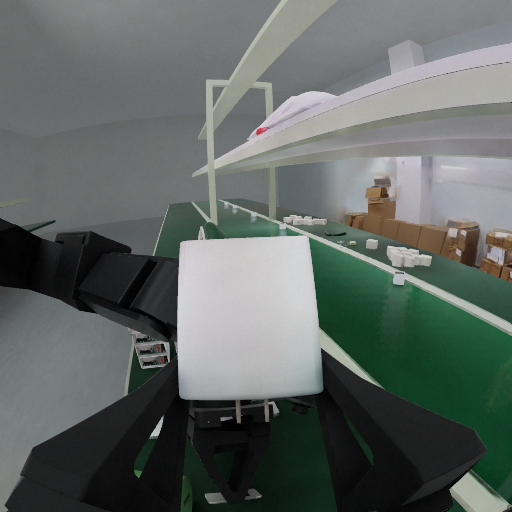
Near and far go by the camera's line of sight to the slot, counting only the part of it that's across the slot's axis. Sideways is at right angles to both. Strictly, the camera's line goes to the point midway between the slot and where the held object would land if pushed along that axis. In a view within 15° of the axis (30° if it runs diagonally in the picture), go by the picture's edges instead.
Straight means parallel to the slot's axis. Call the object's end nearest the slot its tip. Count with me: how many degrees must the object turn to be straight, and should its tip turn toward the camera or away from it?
18 degrees, away from the camera.
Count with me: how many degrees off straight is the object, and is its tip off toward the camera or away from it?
18 degrees, toward the camera.
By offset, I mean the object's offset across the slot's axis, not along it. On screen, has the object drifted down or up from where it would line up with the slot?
Up
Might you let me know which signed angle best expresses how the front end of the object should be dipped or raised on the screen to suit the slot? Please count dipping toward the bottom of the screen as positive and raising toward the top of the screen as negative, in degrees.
-7°
